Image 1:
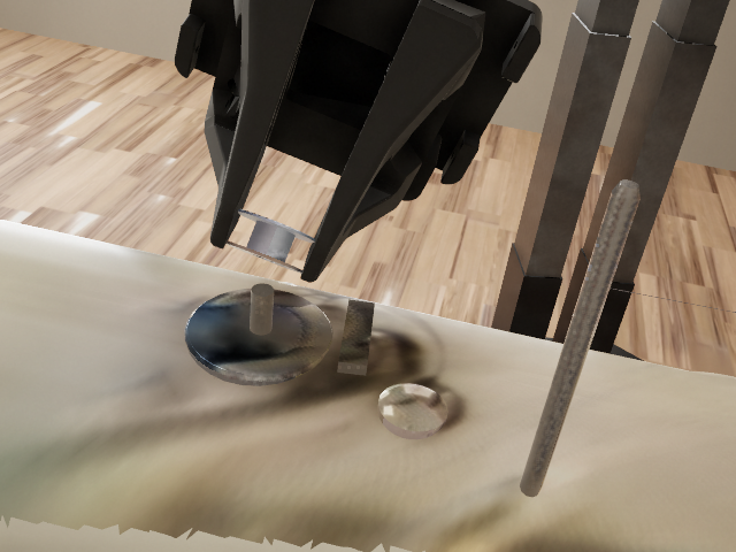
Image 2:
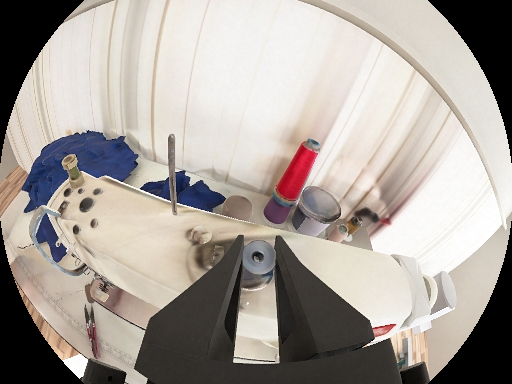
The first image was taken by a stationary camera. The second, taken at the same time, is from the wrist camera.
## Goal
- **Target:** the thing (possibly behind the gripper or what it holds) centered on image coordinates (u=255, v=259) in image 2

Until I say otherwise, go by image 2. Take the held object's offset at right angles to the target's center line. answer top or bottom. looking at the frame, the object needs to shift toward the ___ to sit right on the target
top
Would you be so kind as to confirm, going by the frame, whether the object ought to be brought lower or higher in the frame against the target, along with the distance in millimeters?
Higher, 0.8 mm
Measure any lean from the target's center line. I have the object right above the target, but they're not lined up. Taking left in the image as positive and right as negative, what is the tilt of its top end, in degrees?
13°
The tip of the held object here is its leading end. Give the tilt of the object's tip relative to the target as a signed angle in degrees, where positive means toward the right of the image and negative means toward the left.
+13°
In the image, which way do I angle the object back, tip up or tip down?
Tip down
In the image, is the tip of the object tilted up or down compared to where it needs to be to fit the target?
up
